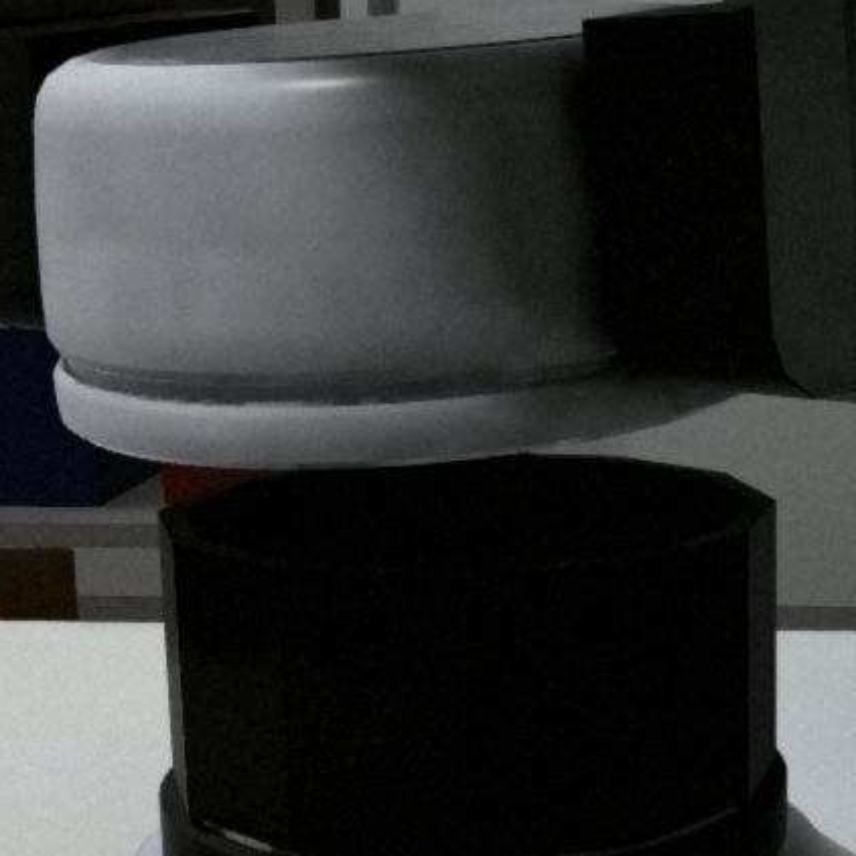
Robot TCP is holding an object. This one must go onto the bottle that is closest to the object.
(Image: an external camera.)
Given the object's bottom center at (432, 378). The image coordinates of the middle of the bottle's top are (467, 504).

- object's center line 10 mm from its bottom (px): (414, 197)
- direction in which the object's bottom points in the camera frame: [0.07, 0.96, 0.28]
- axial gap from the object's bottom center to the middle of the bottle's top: 7 mm
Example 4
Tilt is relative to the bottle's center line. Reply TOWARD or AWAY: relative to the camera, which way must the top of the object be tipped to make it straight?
AWAY
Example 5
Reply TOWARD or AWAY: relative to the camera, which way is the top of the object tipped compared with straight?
TOWARD
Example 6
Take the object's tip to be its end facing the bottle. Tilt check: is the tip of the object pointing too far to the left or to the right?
right
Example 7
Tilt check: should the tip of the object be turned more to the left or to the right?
left
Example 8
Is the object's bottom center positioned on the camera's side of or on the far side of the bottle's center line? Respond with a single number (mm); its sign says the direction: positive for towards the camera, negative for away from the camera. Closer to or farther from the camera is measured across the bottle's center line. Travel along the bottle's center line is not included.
0
